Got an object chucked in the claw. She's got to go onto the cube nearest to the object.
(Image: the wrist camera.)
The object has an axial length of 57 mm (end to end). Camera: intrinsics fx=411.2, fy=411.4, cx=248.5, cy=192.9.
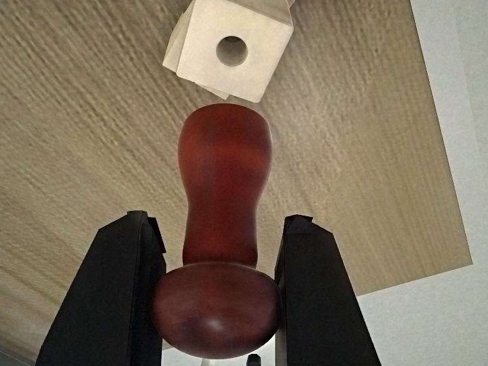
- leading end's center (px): [226, 132]
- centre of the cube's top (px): [231, 53]
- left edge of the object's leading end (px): [182, 130]
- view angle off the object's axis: 51°
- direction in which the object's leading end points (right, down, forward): [0.01, -0.86, 0.51]
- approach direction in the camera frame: [-0.02, -0.69, 0.72]
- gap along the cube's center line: 32 mm
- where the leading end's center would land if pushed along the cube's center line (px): [229, 76]
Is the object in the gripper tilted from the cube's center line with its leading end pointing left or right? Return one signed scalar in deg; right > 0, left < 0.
1
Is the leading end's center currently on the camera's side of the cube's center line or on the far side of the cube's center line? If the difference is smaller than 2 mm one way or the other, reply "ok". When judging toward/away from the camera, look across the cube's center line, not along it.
far side
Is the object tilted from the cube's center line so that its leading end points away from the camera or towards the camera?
towards
